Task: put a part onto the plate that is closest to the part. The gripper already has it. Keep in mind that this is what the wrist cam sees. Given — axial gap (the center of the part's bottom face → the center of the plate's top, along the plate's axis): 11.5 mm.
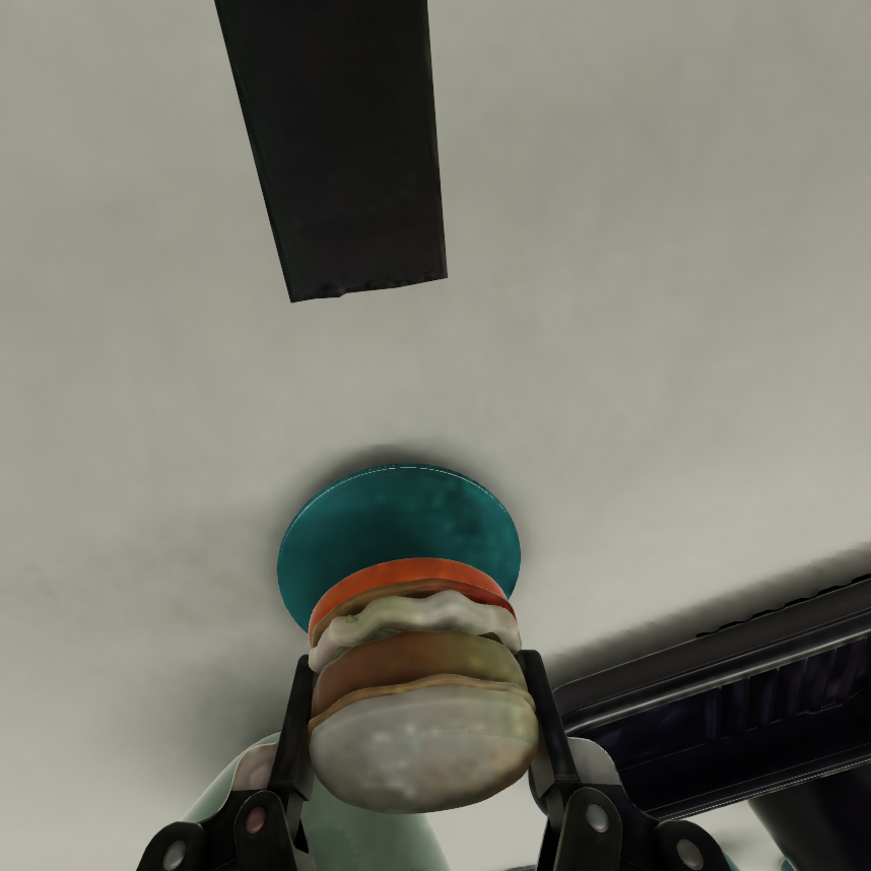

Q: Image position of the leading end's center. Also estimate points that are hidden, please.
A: (408, 616)
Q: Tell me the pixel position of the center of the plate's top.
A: (402, 579)
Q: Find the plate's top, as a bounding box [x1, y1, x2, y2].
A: [276, 465, 519, 663]
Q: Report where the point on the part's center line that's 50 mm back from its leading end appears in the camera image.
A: (428, 766)
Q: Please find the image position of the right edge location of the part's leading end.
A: (500, 603)
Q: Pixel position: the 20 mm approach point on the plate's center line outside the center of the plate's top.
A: (406, 613)
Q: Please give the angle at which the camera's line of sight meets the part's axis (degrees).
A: 59°
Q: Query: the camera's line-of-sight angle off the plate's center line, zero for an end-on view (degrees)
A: 39°
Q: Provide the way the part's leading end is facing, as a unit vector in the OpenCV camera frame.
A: [-0.10, -0.65, 0.75]
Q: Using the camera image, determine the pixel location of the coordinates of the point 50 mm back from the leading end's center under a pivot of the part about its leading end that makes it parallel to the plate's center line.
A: (426, 748)
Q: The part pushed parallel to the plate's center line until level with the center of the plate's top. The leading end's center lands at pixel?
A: (406, 597)
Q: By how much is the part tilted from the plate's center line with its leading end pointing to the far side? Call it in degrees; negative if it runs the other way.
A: -14
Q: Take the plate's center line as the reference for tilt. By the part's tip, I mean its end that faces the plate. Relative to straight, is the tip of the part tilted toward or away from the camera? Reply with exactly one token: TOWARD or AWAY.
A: TOWARD
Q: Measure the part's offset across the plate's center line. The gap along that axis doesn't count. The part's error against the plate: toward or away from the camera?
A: Away
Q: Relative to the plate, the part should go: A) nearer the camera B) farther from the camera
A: A
